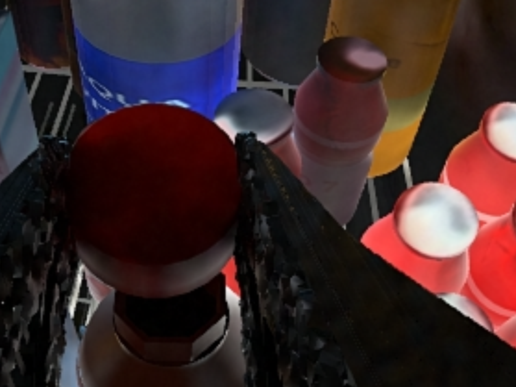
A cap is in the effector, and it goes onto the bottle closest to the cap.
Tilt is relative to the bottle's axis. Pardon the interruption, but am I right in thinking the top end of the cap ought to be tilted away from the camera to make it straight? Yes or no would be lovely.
Yes

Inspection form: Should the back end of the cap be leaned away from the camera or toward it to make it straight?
The back end should be leaned 11.8° away from the camera.

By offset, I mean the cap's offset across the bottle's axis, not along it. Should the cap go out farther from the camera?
No

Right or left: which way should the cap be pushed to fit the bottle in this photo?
It should be pushed to the right.

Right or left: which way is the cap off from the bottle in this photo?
It's off to the left.
